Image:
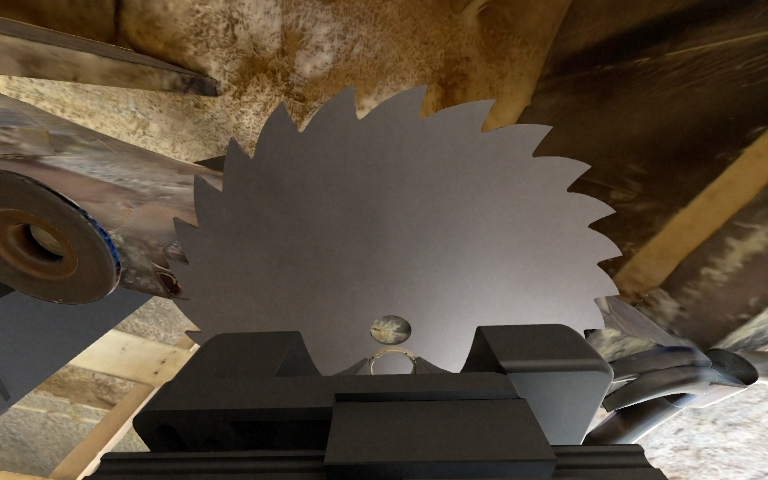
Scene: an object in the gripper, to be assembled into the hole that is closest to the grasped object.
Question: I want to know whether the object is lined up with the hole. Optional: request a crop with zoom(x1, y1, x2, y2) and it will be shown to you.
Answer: zoom(320, 290, 430, 400)
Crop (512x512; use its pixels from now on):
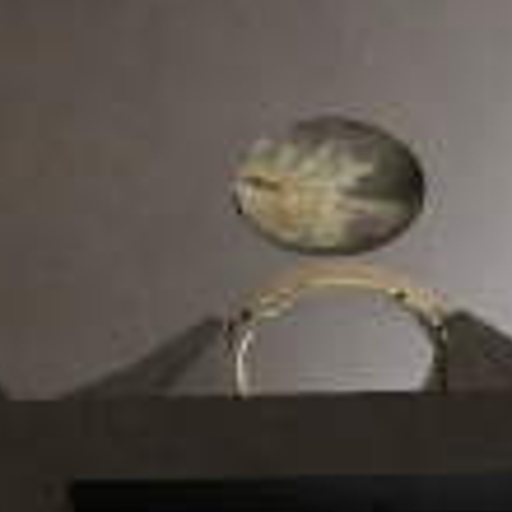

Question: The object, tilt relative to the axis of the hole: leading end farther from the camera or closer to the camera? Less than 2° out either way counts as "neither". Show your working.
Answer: If it were straight, the object would be seen about 54° from end-on
It's seen about 48° from end-on
Its back end leans 54 - 48 = 6° closer to the camera, so its leading end points farther from the camera
Answer: Farther

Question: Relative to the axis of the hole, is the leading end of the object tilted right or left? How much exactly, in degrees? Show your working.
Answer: Leading end at (337, 350)
10 mm back along its center line: (339, 417)
If it were straight, that would be at (339, 423)
The difference has a component of 0.2 px right
At about 8.01 px/mm, that's 0.2 / 8.01 = 0.0 mm
Its back end leans asin(0.0 / 10) = 0° that way
Answer: 0°

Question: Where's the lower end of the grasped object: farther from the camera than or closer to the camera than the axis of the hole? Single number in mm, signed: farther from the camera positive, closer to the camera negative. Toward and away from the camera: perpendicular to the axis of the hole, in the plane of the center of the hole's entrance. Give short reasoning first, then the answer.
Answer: Leading end at (337, 350), hole at (328, 190)
Gap along the axis ≈ 29.4 mm
Pushed straight in, it lands at (333, 178)
Its miss has a component of 12.5 px closer to the camera
Scale that way ≈ 4.63 px/mm
Offset = 12.5 / 4.63 = 2.7 mm
Answer: -2.7
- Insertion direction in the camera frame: [0.01, -0.45, 0.89]
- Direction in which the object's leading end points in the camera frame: [0.01, -0.35, 0.94]
